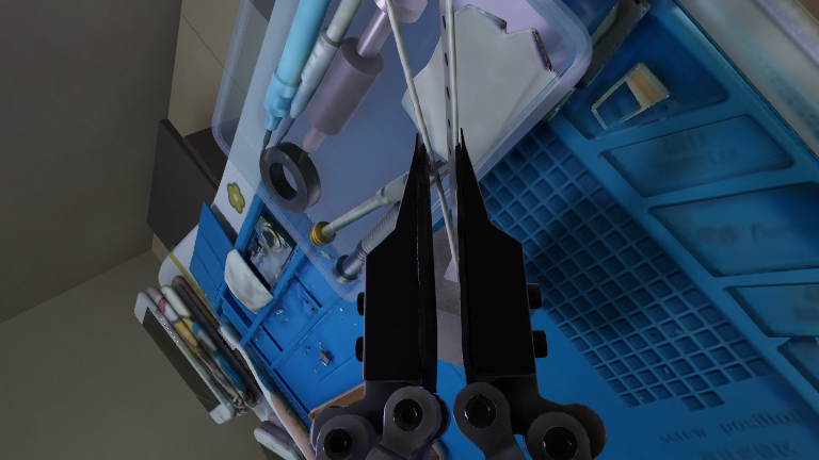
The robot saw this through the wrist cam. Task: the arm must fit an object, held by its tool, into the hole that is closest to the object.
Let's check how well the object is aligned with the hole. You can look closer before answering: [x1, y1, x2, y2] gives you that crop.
[390, 180, 510, 300]
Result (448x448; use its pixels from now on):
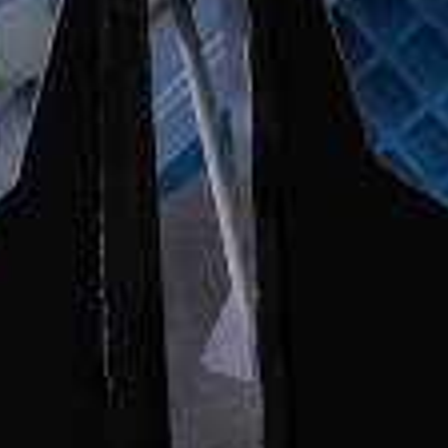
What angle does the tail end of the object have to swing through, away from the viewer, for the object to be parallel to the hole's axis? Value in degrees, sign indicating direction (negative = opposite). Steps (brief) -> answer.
If it were straight, the object would be seen about 31° from end-on
It's seen about 43° from end-on
Its tail end leans 43 - 31 = 12° away from the viewer, so its leading end points toward the viewer
=> -12
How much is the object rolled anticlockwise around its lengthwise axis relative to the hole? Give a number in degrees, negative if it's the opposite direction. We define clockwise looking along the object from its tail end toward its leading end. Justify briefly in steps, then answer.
Across its leading end, its midline runs from [240, 314] to [274, 306]
Matched to the hole, that would run from [240, 306] to [273, 313]
So it's rolled about 33° anticlockwise
=> 33
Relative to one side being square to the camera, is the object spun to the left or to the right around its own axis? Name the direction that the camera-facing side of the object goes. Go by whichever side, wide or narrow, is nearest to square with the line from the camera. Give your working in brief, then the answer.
Across its leading end, its midline runs from [240, 314] to [274, 306]
Square to the camera, that would run from [239, 312] to [274, 307]
So it's rolled about 6° to the right
=> right
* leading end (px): [257, 310]
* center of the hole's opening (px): [261, 324]
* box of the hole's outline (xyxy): [198, 262, 323, 390]
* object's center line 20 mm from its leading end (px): [230, 137]
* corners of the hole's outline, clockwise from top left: [242, 262], [323, 284], [281, 390], [198, 366]
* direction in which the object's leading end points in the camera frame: [0.17, 0.72, 0.67]
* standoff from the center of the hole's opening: 2.2 mm
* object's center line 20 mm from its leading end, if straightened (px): [242, 175]
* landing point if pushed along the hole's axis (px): [258, 323]
